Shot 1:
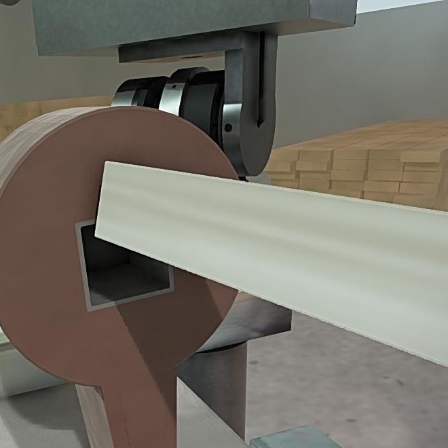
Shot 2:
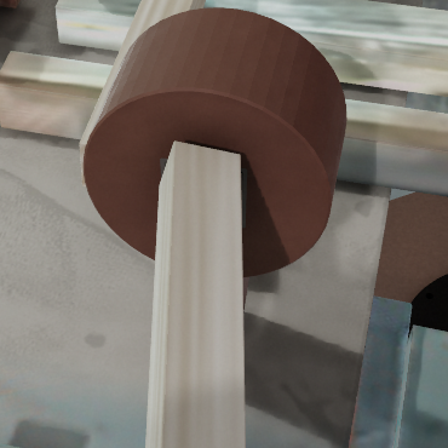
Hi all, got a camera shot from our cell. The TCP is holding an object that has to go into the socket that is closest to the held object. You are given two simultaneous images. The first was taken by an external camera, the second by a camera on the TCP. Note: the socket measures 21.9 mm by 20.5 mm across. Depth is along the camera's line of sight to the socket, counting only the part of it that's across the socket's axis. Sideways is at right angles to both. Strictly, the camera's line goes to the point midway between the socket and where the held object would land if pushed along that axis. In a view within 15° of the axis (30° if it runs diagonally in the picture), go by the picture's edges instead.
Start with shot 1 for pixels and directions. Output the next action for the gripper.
Tilt the object's tail end 5° toward the bottom of the picture and 11° toward the viewer, pivoting on its leading end. Turn it 17° anticlockwise, as seen from its tail end. Move the object 12.4 mm toward the bottom of the picture and 8.2 mm away from the viewer. Then slide it straight in.
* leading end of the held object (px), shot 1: (132, 202)
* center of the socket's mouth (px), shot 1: (127, 258)
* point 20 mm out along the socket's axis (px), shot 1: (161, 279)
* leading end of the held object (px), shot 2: (199, 169)
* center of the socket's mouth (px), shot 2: (203, 194)
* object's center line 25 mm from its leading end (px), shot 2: (197, 240)
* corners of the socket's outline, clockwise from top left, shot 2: (164, 161), (242, 171), (241, 225), (167, 215)
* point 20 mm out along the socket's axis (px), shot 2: (188, 244)
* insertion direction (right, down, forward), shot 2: [0.24, -0.78, 0.58]
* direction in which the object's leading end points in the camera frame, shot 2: [0.04, -0.82, 0.57]
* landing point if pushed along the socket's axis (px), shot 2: (204, 153)
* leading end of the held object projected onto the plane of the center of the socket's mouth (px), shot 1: (122, 199)
